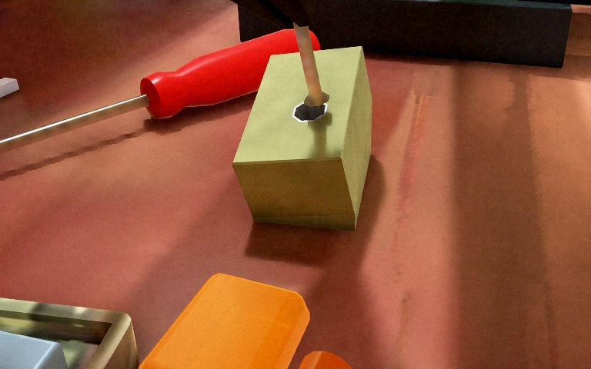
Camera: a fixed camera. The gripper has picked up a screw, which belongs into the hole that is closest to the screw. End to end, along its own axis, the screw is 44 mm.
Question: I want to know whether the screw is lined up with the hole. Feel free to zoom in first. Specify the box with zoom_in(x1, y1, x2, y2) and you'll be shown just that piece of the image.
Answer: zoom_in(250, 10, 390, 150)
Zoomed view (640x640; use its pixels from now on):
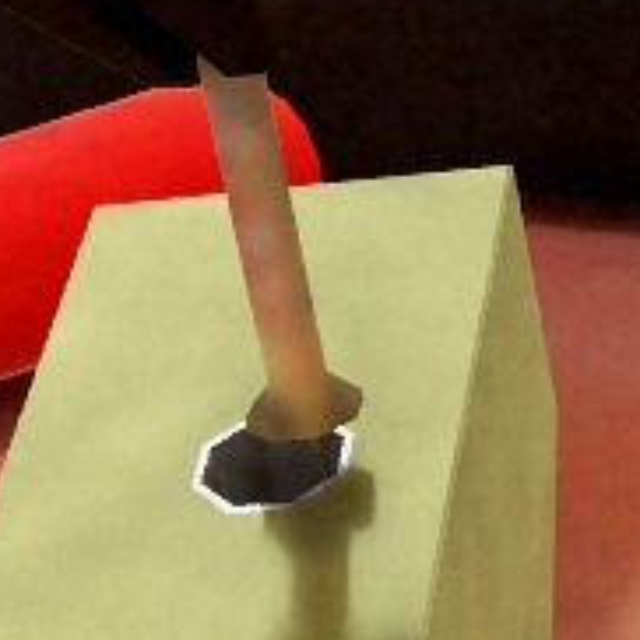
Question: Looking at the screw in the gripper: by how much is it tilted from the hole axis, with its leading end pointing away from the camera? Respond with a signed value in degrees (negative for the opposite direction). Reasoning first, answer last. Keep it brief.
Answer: If it were straight, the screw would be seen about 54° from end-on
It's seen about 67° from end-on
Its back end leans 67 - 54 = 13° away from the camera, so its leading end points toward the camera
Answer: -13
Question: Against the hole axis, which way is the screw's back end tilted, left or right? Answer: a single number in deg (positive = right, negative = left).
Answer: 2
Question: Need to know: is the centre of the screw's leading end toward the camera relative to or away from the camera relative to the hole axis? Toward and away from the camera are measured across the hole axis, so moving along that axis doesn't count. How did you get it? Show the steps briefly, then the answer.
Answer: Leading end at [308, 427], hole at [272, 460]
Gap along the axis ≈ 3.4 mm
Pushed straight in, it lands at [318, 467]
Its miss has a component of 19.1 px toward the camera
Scale that way ≈ 8.86 px/mm
Offset = 19.1 / 8.86 = 2.2 mm
Answer: Toward
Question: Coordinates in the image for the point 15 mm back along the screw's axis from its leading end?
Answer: [262, 212]
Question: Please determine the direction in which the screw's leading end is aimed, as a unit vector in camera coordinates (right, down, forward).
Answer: [0.21, 0.85, 0.49]
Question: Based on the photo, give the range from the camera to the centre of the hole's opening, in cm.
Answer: 20.0 cm
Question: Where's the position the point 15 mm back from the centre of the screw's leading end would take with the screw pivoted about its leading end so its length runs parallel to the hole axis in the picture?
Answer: [259, 236]
